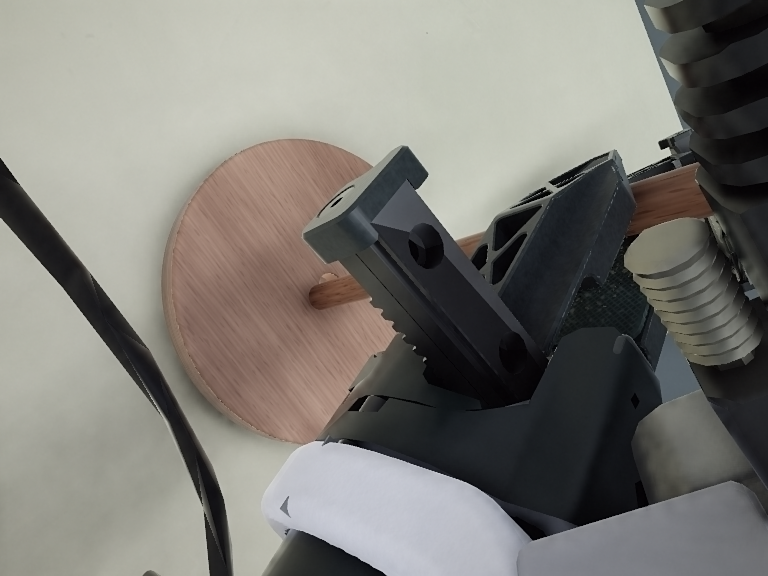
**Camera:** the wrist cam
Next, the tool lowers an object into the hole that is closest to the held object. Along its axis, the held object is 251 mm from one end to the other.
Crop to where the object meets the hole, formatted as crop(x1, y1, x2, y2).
crop(260, 240, 380, 360)
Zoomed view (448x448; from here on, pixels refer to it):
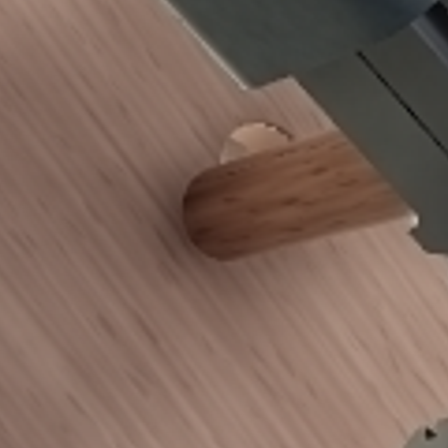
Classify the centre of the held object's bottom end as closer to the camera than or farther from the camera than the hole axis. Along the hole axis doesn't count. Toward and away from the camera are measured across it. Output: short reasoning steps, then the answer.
Leading end at (222, 214), hole at (265, 172)
Gap along the axis ≈ 0.3 mm
Pushed straight in, it lands at (220, 214)
Its miss has a component of 55.4 px closer to the camera
Scale that way ≈ 6.74 px/mm
Offset = 55.4 / 6.74 = 8.2 mm
=> closer
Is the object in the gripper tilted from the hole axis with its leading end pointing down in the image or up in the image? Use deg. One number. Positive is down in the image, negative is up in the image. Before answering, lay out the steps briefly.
Leading end at (222, 214)
30 mm back along its center line: (356, 176)
If it were straight, that would be at (360, 173)
The difference has a component of 1.6 px down in the image
At about 8.94 px/mm, that's 1.6 / 8.94 = 0.2 mm
Its back end leans asin(0.2 / 30) = 0° that way
=> 0
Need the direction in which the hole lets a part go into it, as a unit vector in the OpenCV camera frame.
[-0.61, 0.16, 0.77]
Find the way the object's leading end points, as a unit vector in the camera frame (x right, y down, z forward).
[-0.60, 0.15, 0.79]
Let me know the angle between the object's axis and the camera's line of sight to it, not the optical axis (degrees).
31 degrees
